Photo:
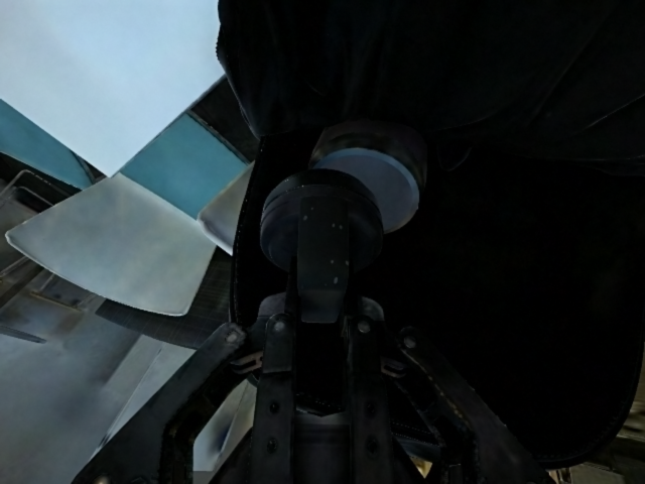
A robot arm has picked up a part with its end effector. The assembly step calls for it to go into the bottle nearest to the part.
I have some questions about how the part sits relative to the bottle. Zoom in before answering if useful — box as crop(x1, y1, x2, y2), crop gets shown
crop(220, 60, 500, 340)
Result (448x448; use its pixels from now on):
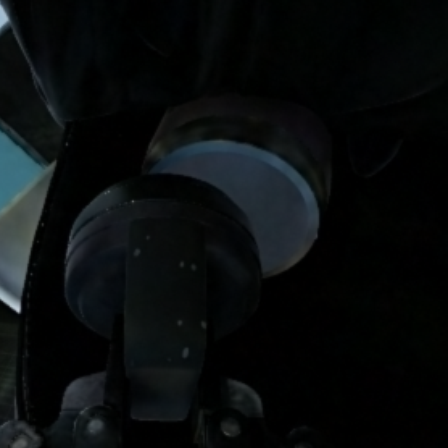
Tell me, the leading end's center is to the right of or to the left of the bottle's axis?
left
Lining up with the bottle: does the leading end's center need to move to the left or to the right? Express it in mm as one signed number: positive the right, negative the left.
22
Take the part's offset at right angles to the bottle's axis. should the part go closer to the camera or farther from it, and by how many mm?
closer to the camera, 7 mm
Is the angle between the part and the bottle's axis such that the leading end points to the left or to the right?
left
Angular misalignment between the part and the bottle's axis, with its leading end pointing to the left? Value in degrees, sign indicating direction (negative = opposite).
14
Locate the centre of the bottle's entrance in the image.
(222, 223)
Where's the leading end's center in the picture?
(163, 239)
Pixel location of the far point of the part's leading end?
(153, 285)
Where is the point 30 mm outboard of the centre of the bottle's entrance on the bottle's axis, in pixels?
(209, 276)
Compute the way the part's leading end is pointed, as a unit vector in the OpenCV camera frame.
[0.01, -0.82, 0.57]
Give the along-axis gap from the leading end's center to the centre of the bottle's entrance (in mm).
12
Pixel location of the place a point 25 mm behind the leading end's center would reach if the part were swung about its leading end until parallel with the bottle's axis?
(147, 284)
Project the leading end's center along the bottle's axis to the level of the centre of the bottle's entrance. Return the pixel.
(170, 220)
